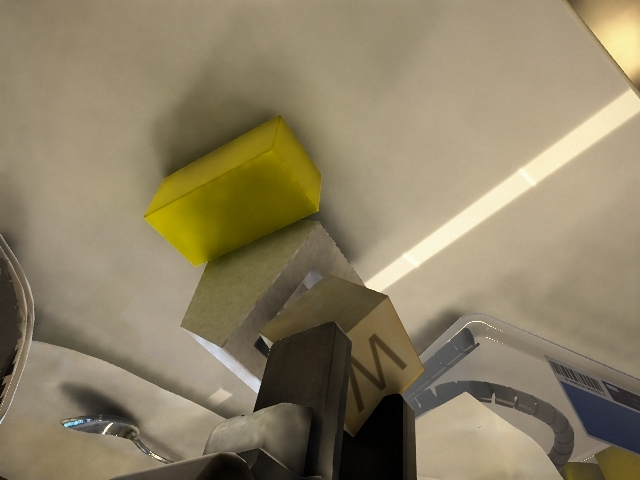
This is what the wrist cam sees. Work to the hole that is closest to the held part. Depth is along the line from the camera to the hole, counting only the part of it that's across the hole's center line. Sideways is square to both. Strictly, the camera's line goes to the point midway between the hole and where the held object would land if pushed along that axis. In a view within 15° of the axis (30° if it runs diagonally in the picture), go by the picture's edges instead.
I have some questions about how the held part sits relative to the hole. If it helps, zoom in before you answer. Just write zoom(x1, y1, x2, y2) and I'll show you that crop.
zoom(100, 120, 460, 480)
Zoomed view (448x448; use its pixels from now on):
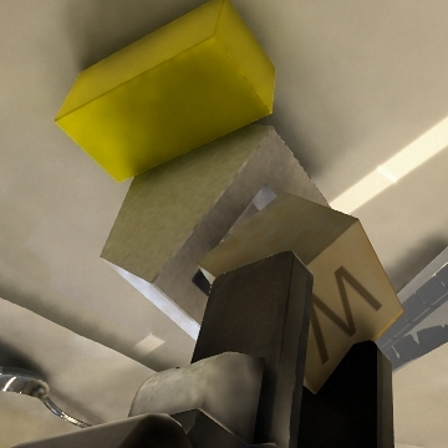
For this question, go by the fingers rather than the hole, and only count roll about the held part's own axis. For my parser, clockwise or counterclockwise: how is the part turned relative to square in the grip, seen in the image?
clockwise
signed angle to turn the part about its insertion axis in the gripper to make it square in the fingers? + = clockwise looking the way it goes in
-10°
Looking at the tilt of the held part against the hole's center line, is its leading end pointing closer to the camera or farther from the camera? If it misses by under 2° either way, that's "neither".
farther
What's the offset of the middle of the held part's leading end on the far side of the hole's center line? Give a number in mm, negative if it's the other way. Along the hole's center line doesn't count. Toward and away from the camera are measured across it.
-10.8
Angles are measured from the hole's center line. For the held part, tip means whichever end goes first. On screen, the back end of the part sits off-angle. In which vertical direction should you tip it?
Up
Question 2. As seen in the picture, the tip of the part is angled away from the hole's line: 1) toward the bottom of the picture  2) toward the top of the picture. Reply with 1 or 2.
2
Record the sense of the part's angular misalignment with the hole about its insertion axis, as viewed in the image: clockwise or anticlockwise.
clockwise
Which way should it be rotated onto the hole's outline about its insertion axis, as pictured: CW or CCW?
CCW
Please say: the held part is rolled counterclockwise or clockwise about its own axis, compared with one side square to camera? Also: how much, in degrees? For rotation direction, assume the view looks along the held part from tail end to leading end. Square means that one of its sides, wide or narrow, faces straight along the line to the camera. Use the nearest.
clockwise, 20°
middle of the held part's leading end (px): [267, 267]
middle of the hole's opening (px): [263, 265]
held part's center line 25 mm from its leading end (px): [324, 305]
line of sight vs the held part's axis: 38°
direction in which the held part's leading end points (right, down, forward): [-0.53, -0.17, 0.83]
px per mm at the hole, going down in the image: 3.5
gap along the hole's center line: 13.2 mm
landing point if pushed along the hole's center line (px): [236, 255]
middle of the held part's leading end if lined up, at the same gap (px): [294, 277]
